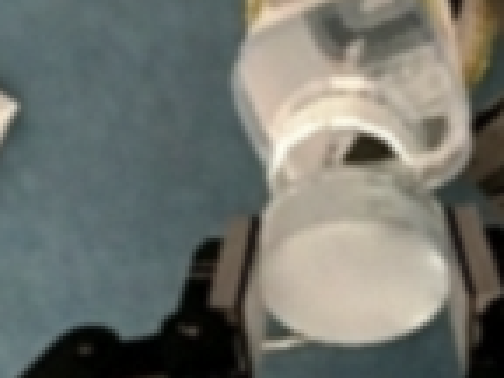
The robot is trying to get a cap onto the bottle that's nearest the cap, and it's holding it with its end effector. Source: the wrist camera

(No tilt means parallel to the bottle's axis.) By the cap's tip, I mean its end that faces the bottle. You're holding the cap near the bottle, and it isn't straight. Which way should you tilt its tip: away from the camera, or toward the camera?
away
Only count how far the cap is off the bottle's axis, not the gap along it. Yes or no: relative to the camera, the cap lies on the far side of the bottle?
Yes
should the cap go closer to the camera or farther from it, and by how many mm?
closer to the camera, 5.4 mm
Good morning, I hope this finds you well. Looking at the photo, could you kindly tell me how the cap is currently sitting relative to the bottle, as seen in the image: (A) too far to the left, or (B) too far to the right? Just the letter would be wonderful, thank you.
B
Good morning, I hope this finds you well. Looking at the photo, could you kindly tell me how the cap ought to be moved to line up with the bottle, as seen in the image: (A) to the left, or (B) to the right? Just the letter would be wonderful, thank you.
A
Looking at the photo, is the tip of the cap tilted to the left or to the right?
To the left.
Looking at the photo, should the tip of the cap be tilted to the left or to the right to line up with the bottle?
To the right.
